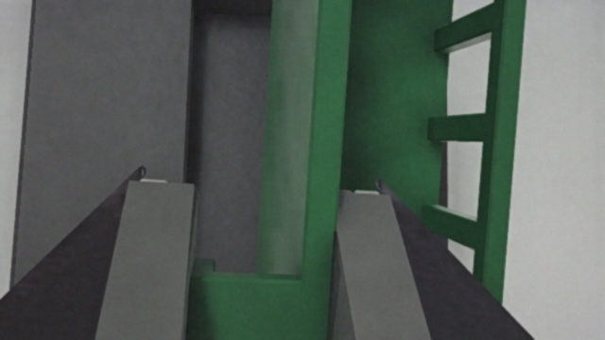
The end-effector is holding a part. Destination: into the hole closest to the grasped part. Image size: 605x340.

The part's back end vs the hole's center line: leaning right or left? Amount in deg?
Right, 1.1°
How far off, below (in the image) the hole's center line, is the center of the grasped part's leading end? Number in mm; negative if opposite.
-2.1
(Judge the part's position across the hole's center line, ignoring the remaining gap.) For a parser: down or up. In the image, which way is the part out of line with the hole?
up
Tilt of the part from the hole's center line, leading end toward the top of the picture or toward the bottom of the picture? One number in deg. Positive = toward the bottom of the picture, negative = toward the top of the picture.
-10.3
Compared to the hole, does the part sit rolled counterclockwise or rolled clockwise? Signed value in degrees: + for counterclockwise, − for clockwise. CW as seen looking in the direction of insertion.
-1.1
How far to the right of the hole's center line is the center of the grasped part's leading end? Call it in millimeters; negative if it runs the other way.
12.2
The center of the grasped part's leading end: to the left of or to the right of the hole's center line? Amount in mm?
Right, 12.2 mm
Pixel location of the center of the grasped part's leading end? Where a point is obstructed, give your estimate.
[353, 123]
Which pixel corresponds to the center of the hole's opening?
[272, 156]
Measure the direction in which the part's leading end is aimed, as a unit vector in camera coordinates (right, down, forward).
[-0.14, -0.06, 0.99]
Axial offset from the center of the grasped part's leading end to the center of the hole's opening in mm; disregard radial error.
Can't tell exactly from nearly end-on: probably 22 to 36 mm. A side view would settle it.
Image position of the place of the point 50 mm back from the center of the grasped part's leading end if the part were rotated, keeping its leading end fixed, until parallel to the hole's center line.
[454, 24]
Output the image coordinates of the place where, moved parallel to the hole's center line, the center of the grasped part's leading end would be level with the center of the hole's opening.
[329, 147]
